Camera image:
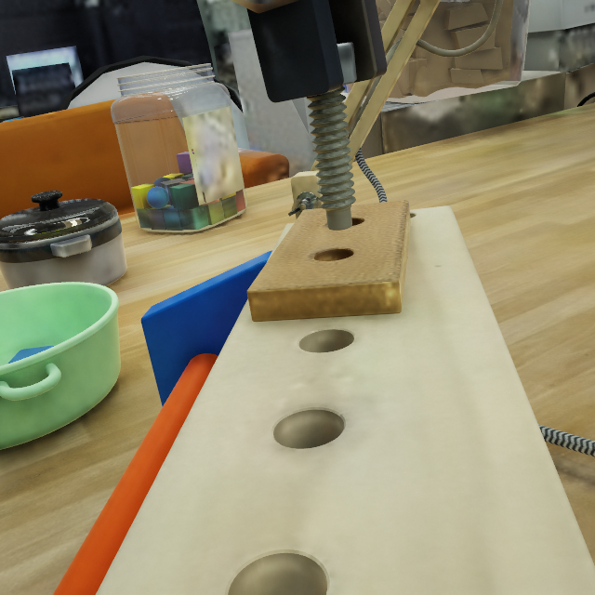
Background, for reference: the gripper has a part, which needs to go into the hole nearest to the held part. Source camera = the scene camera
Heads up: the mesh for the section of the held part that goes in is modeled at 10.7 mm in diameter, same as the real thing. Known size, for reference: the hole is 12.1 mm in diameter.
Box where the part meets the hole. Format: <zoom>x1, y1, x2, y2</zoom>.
<zoom>230, 80, 490, 340</zoom>
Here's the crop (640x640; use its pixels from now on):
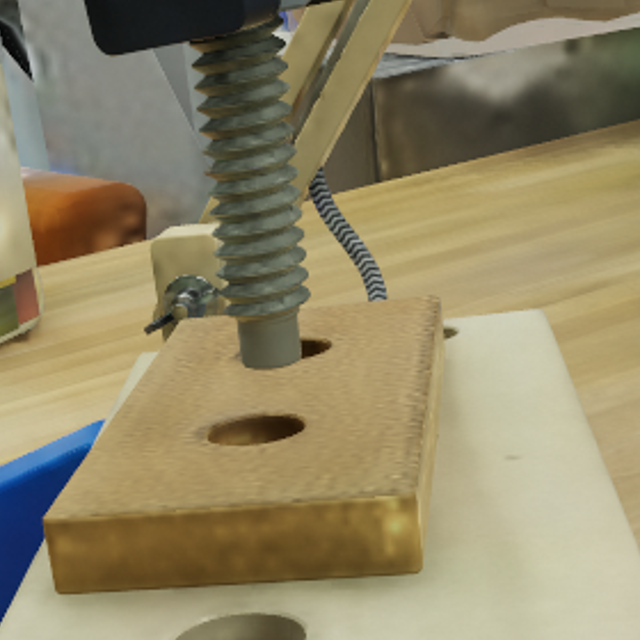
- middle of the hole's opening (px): (255, 428)
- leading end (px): (271, 362)
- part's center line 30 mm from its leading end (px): (244, 112)
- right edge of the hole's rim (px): (305, 422)
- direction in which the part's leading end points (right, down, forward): [0.13, 0.92, 0.36]
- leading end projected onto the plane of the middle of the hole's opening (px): (279, 423)
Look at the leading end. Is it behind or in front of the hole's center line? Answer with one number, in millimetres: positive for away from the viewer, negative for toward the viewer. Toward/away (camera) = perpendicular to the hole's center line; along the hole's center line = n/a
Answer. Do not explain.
+1
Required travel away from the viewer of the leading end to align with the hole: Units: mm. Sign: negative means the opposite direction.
-1
